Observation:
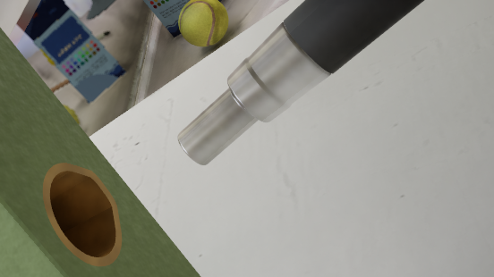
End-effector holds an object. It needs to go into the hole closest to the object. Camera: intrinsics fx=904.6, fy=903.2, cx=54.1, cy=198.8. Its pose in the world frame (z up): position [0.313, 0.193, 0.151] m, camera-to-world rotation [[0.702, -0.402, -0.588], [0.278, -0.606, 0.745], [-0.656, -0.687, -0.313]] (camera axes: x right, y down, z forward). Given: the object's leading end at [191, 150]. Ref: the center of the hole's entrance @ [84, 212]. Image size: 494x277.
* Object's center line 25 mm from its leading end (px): [324, 32]
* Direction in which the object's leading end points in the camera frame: [-0.65, 0.61, 0.46]
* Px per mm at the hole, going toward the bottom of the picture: 6.1
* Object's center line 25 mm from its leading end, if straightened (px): [342, 67]
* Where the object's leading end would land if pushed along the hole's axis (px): [76, 213]
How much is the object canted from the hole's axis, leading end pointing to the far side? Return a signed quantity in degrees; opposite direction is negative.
-7.6
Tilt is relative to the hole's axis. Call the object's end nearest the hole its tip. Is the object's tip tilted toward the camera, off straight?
Yes.
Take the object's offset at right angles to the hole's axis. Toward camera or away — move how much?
2.1 mm away from the camera.
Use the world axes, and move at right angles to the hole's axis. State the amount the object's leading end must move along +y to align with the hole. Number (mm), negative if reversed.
1.7
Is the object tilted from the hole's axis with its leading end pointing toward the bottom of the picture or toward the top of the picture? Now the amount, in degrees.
Down, 12.2°
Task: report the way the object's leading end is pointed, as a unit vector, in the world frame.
[-0.97, -0.20, -0.14]
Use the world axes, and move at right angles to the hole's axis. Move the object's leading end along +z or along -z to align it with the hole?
-z
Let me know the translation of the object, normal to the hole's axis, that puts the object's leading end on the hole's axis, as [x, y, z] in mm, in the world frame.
[0.0, 1.7, -1.3]
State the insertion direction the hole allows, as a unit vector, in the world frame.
[-1.00, 0.00, 0.00]
